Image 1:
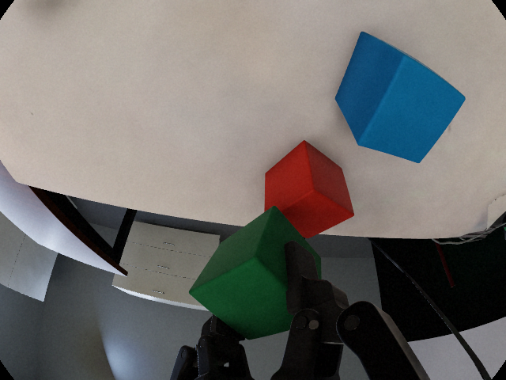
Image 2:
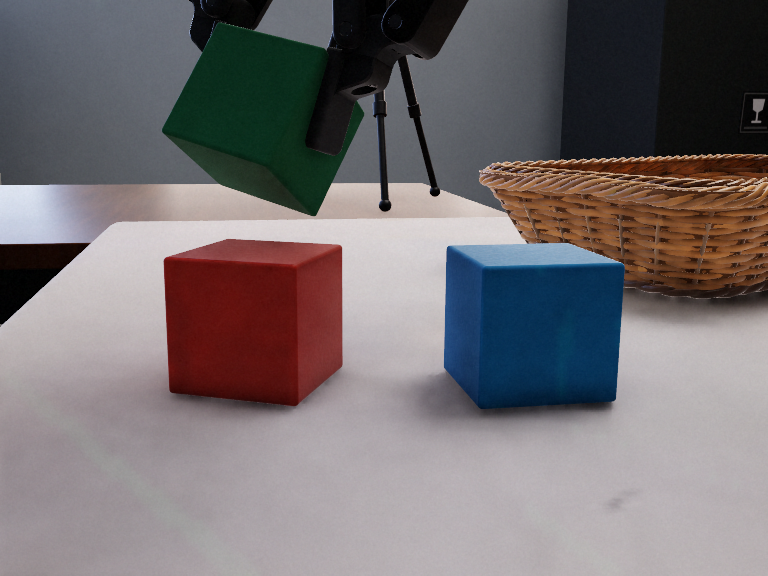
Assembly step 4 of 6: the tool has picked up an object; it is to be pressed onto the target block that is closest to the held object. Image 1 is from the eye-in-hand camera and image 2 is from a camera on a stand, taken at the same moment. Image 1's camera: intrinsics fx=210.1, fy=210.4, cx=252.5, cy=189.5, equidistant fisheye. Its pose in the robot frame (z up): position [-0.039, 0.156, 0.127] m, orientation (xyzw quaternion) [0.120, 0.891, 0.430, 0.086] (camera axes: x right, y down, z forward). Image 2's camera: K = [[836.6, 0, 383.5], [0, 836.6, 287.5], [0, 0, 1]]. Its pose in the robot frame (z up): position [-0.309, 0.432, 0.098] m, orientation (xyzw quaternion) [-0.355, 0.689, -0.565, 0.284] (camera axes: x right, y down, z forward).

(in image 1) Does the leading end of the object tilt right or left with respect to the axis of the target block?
right
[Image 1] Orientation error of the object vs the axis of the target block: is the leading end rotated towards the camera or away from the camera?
away
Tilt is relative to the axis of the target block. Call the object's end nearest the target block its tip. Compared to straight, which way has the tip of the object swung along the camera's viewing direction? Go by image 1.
Away from the camera
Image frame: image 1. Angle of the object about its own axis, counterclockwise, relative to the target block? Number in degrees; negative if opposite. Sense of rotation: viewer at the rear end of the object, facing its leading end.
-7
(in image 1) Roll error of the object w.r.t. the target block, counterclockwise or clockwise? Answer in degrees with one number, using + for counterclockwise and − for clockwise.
-7
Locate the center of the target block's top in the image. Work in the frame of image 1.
[310, 219]
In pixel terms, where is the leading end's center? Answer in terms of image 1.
[269, 250]
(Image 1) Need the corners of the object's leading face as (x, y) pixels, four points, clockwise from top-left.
[220, 242], [275, 203], [321, 257], [265, 285]
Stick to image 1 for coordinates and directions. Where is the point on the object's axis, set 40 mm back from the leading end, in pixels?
[255, 295]
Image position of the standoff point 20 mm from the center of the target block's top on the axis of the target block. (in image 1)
[312, 244]
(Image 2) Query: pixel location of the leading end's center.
[240, 176]
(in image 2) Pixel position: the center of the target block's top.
[257, 250]
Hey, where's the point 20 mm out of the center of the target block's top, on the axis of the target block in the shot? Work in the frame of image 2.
[256, 195]
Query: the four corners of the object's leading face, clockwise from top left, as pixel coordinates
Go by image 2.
[158, 130], [266, 165], [316, 218], [218, 185]
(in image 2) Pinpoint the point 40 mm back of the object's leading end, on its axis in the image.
[284, 89]
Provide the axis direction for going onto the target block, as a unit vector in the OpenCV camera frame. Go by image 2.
[-0.01, 0.98, 0.20]
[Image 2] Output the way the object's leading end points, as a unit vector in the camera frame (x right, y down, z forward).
[-0.41, 0.90, -0.18]
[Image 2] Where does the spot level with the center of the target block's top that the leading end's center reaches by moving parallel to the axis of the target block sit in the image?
[242, 239]
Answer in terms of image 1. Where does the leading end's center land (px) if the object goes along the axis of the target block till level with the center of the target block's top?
[270, 218]
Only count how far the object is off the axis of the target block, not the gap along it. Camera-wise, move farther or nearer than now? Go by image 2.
Nearer
